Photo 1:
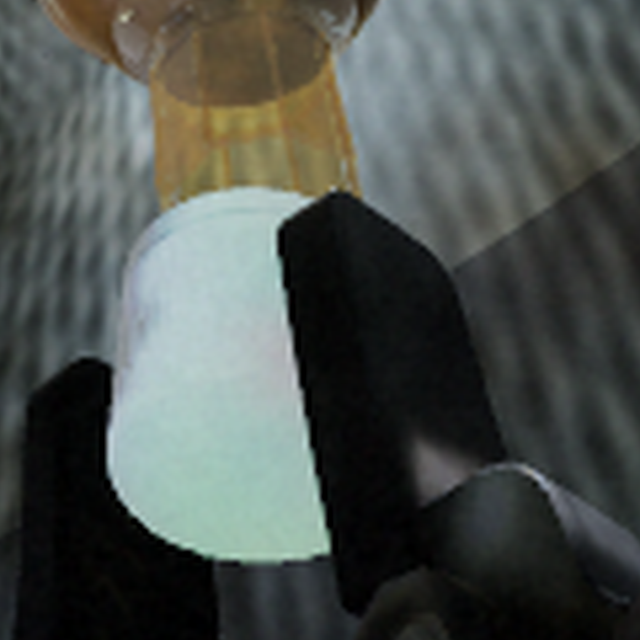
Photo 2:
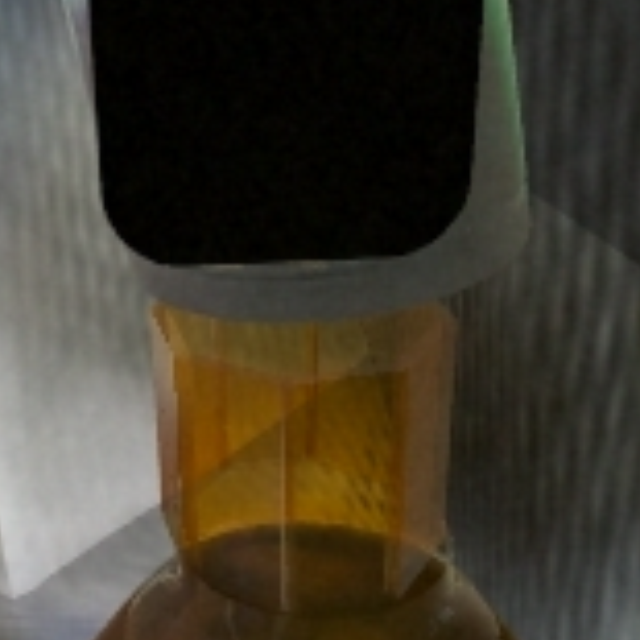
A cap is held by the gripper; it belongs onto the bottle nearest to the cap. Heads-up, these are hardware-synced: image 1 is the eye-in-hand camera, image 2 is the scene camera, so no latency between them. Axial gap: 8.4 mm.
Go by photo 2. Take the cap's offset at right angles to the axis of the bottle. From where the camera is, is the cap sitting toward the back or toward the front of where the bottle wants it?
front
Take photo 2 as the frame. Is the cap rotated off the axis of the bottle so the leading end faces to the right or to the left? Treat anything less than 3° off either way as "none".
Right
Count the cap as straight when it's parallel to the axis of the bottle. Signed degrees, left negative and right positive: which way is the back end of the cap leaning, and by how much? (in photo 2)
-7°
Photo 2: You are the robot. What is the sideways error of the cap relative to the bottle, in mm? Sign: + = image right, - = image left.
+2.0 mm
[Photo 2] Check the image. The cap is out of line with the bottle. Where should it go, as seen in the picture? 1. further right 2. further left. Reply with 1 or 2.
2
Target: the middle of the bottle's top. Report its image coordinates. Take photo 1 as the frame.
[262, 202]
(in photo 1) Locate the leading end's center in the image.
[252, 284]
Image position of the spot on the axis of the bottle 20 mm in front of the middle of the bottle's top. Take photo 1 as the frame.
[284, 352]
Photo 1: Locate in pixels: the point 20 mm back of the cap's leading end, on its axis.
[258, 441]
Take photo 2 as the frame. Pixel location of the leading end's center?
[326, 237]
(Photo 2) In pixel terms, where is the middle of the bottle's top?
[300, 312]
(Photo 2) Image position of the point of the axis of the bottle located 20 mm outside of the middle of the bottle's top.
[300, 76]
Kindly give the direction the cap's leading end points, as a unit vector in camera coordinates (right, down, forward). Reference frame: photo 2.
[0.14, 0.88, 0.46]
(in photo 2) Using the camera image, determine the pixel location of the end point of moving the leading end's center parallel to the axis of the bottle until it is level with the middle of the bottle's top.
[325, 334]
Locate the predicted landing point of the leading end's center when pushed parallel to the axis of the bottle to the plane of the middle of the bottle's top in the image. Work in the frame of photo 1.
[244, 225]
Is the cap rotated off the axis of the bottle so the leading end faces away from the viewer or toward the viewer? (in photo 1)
Away
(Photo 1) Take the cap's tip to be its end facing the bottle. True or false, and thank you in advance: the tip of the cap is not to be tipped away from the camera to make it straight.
True
